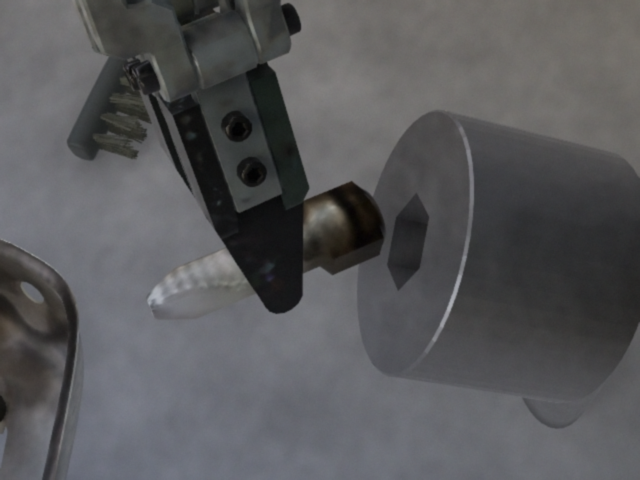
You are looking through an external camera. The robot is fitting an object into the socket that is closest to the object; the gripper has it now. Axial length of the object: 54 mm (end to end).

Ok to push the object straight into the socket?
Not yet. Swing the object's tail end 33 deg toward the top of the picture, pivoting on its leading end. Shift the object 4.6 mm toward the bottom of the picture and 3.6 mm nearer to the camera. Then push it straight in.
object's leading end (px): [375, 214]
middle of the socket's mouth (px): [407, 241]
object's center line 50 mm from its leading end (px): [169, 300]
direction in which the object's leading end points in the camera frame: [0.90, -0.38, 0.23]
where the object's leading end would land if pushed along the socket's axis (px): [405, 220]
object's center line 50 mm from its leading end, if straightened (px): [157, 169]
